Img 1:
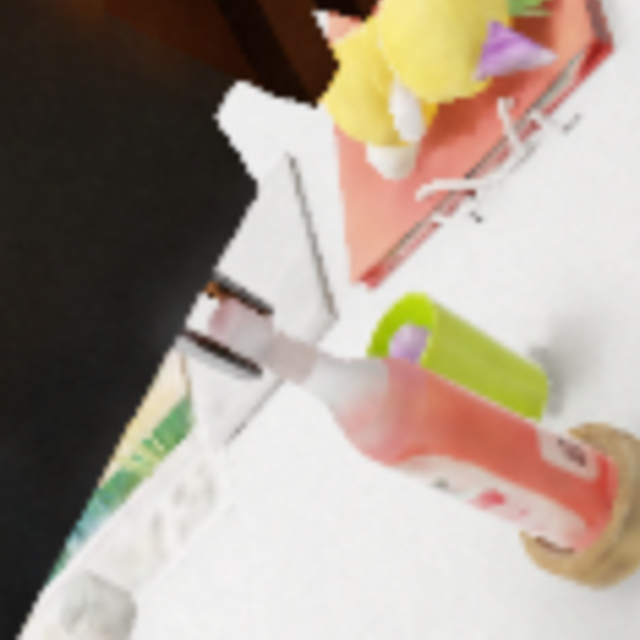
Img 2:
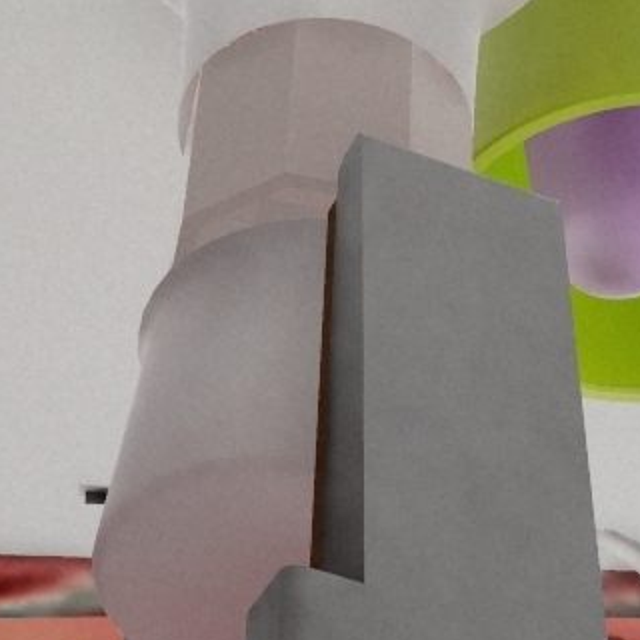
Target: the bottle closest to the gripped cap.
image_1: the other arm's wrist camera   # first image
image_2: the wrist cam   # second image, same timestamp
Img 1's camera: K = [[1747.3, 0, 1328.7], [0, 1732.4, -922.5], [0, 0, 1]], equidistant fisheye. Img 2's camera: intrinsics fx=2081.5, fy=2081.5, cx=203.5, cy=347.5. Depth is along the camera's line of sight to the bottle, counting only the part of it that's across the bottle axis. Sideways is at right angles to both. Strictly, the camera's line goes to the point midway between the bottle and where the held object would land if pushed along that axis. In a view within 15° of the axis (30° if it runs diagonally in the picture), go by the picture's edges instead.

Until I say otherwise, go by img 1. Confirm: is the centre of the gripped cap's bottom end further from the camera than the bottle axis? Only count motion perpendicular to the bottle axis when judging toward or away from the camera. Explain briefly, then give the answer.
Img 1: leading end at [257, 343], bottle at [274, 349]
Img 2: leading end at [342, 373], bottle at [315, 284]
Let g be the gap along the axis, d the offset away from img 1's camera, and s the offset downward in img 1
s ≈ 1.8 mm
In img 1 it looks 8.9 mm out along the axis: 0.91 g + 0.41 d = 8.9
In img 2 it looks 2.5 mm across the axis (right is positive): 0.67 d + 0.74 s = 2.5
Solving: g = 9.0 mm, d = 1.7 mm
Answer: Yes
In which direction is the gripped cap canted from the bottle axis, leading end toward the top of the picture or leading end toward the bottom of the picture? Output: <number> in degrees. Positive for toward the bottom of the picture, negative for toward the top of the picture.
2
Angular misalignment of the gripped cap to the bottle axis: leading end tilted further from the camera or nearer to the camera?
Further
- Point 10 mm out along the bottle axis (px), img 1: [258, 340]
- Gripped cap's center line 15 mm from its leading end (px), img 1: [233, 329]
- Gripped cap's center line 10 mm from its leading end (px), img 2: [324, 472]
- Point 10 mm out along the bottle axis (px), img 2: [308, 381]
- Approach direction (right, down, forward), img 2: [0.08, -0.75, 0.66]
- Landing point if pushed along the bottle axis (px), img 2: [346, 287]
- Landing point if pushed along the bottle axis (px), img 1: [272, 351]
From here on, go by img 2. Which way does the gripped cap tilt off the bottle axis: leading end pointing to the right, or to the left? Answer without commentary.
Right
